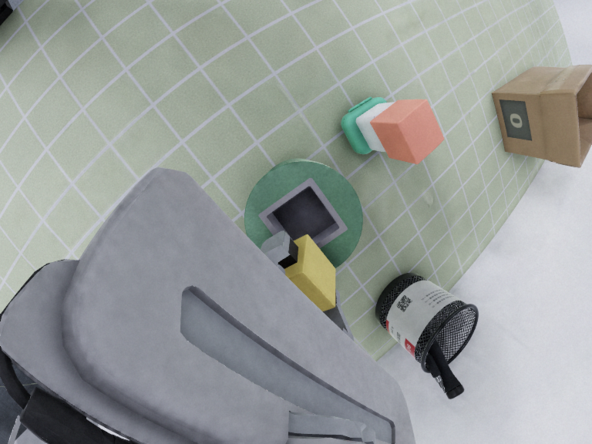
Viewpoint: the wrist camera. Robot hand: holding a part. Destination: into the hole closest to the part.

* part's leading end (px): [300, 261]
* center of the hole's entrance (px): [303, 222]
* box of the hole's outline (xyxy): [266, 185, 340, 257]
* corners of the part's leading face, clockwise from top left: [264, 254], [307, 232], [336, 268], [294, 285]
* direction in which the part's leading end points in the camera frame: [0.13, -0.56, 0.82]
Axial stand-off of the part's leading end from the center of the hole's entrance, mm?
Hard to tell from nearly end-on: roughly 0 to 14 mm. A look from the side would settle it.
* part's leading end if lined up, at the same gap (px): [302, 225]
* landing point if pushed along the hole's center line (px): [300, 257]
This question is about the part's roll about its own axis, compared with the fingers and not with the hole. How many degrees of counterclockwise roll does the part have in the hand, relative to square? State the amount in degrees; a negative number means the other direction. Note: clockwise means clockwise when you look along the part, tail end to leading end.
-1
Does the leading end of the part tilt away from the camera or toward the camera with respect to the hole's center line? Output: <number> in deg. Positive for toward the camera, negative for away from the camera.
21
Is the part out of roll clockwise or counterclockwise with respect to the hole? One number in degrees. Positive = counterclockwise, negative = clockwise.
-2
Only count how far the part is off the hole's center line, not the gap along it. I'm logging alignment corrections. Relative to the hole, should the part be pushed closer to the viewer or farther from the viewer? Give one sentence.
It should be pushed closer to the viewer.
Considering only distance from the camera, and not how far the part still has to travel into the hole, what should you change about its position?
Move it closer to the camera
